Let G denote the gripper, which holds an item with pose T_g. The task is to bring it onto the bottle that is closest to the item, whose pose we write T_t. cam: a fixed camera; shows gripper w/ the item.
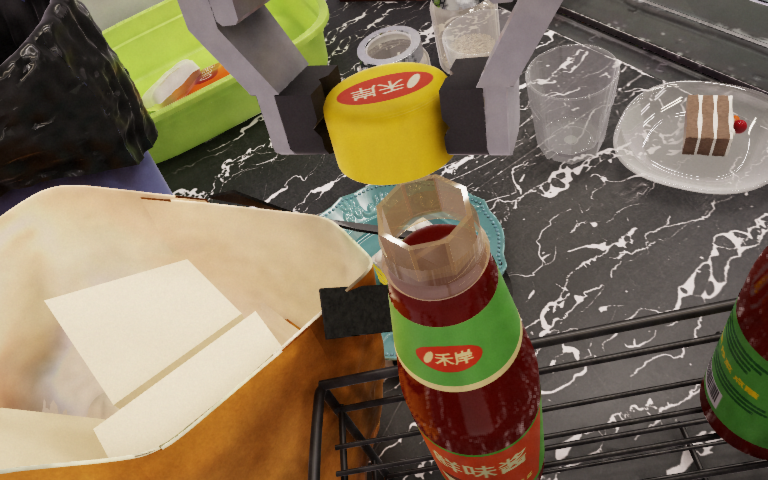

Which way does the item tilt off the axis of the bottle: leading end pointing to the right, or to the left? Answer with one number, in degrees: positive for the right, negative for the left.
-4

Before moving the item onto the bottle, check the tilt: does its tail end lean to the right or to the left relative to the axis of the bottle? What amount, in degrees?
Right, 4°

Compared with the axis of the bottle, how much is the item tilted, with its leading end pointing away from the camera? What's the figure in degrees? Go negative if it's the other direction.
-10

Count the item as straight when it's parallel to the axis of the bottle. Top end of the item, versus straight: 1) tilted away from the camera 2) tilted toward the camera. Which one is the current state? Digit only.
1

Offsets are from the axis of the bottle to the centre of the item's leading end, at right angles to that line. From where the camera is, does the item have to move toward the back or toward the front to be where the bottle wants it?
front

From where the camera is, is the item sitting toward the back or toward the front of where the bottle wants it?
back
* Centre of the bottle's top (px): [422, 210]
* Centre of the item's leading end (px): [397, 149]
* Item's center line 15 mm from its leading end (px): [386, 95]
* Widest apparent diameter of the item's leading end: 123 px
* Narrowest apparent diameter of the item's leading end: 65 px
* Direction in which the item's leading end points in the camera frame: [0.19, 0.75, 0.64]
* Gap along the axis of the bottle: 12 mm
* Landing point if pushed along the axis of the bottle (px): [406, 181]
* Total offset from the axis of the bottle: 12 mm
